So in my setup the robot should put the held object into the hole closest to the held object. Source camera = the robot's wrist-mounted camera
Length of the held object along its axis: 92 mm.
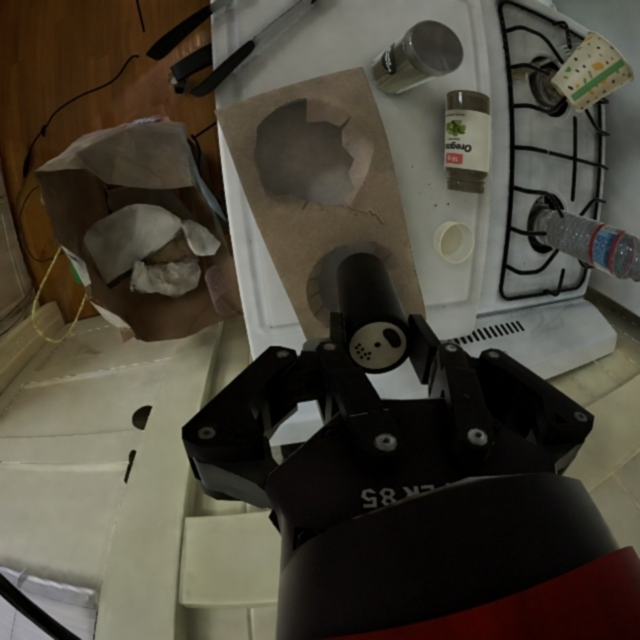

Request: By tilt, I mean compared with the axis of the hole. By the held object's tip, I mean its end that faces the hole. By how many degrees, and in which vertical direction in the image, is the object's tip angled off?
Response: 2.8° up
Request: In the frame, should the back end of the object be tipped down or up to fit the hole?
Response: up
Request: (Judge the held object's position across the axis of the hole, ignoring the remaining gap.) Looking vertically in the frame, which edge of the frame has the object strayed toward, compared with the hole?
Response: The top edge
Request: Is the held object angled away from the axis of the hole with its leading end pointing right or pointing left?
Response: Right
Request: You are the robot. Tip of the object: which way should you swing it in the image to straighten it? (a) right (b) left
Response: b
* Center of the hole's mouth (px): [358, 289]
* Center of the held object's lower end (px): [361, 277]
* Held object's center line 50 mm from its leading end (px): [369, 308]
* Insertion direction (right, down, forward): [-0.16, -0.46, 0.87]
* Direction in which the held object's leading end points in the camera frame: [0.02, -0.51, 0.86]
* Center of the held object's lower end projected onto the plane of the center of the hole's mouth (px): [359, 274]
